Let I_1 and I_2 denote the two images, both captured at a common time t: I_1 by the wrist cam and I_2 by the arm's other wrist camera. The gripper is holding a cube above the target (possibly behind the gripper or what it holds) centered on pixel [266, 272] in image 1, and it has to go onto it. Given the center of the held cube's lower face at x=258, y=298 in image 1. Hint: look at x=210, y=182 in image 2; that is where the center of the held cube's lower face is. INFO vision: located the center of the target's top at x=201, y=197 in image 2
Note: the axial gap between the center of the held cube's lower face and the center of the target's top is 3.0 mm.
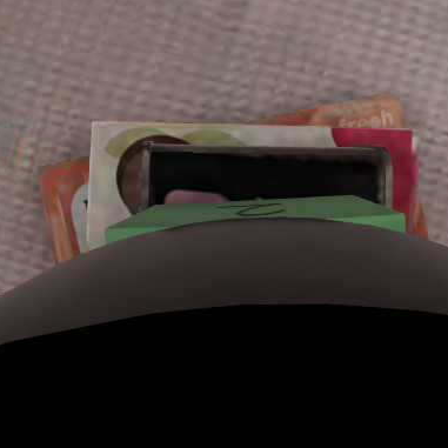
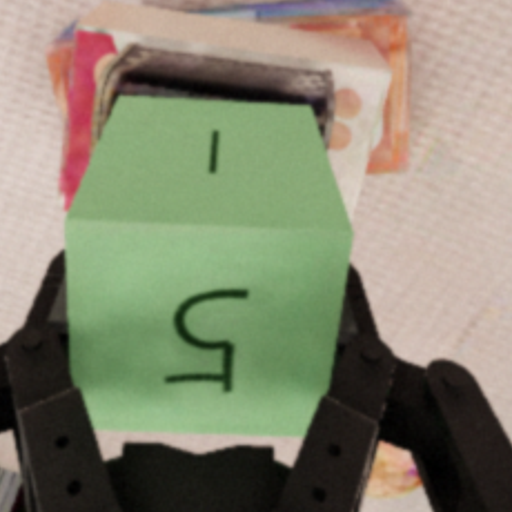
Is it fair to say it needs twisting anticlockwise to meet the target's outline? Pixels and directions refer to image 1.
No
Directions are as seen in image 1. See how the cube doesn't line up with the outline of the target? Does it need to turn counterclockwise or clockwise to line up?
clockwise
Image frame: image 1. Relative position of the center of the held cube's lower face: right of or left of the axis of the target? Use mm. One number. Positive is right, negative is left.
-3
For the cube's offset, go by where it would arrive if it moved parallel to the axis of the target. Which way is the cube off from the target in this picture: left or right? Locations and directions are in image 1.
left
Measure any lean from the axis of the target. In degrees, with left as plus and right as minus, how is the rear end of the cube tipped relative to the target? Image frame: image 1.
+3°
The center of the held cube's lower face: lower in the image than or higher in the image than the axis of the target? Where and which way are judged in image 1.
lower
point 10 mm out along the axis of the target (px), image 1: x=268, y=278
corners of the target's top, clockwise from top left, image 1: x=139, y=159, x=393, y=162, x=382, y=370, x=141, y=372
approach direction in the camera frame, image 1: [-0.03, 0.00, 1.00]
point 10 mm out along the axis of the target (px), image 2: x=199, y=213
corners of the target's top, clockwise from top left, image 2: x=93, y=89, x=334, y=122, x=299, y=294, x=82, y=264
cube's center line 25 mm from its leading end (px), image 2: x=208, y=226
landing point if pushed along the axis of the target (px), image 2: x=211, y=178
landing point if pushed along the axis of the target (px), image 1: x=258, y=296
